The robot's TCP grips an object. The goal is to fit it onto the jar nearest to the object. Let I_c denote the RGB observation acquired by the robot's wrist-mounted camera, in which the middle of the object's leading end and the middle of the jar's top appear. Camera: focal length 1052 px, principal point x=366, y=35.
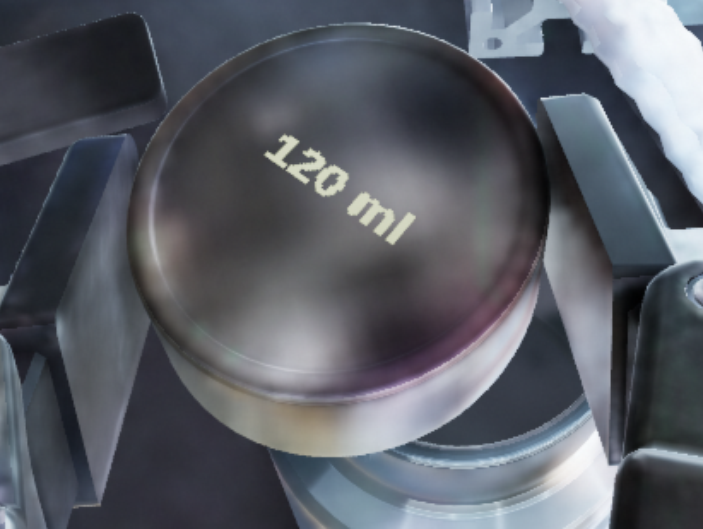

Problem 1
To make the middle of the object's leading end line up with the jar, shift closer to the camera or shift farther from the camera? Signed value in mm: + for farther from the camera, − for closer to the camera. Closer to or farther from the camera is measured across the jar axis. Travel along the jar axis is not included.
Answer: -1.4

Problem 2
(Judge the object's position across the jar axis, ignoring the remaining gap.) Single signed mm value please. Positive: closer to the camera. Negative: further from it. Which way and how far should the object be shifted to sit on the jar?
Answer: 1.4

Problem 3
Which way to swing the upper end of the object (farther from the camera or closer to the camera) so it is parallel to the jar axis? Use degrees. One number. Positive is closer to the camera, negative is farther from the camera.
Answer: 1

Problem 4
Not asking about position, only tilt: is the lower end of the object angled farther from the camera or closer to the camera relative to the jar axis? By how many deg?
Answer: closer, 1°
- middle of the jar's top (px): x=461, y=274
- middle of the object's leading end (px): x=347, y=256
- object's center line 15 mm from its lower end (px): x=338, y=192
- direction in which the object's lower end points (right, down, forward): [0.05, 0.64, 0.77]
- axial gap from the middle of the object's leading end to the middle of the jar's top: 3.3 mm
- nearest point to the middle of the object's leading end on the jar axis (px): x=462, y=262
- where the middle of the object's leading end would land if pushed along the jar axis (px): x=349, y=268
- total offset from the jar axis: 14.3 mm
